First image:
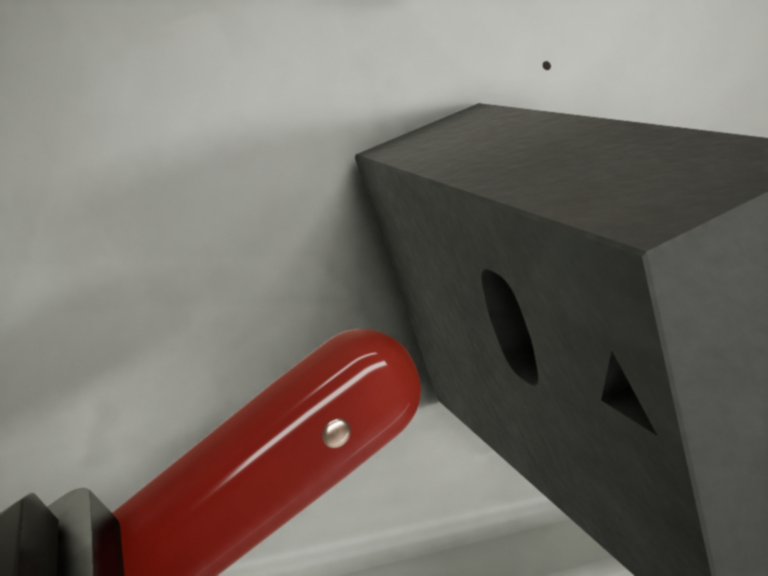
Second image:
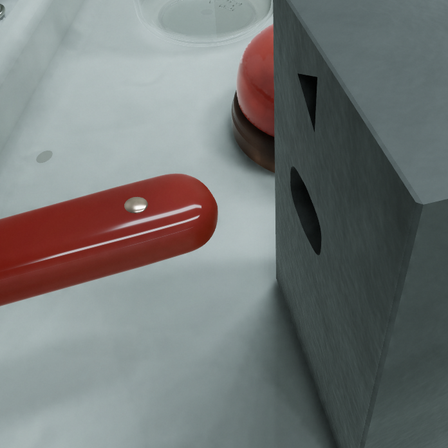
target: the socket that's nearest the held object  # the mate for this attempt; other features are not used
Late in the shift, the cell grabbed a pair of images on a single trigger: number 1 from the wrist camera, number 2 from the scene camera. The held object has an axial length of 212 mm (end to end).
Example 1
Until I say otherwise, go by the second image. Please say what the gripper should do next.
Swing the held object's back end 3.4° toward the top of the picture and 11.2° further from the camera, pivoting on its leading end. Move the held object 5.8 mm toward the bottom of the picture and 1.7 mm nearer to the camera. Then slide it straight in.
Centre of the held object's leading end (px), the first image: (407, 353)
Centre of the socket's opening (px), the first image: (509, 327)
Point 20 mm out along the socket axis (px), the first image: (404, 379)
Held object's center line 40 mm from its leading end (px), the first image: (195, 519)
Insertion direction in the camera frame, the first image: [0.88, -0.41, 0.24]
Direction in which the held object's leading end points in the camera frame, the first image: [0.77, -0.58, 0.26]
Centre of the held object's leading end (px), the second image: (214, 202)
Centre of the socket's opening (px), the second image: (304, 209)
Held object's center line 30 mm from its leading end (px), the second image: (72, 241)
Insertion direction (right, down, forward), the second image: [0.96, -0.20, 0.21]
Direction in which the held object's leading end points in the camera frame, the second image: [0.89, -0.24, 0.39]
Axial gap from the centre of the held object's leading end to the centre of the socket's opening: 18.9 mm
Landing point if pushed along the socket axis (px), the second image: (297, 184)
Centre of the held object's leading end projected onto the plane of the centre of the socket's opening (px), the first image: (509, 303)
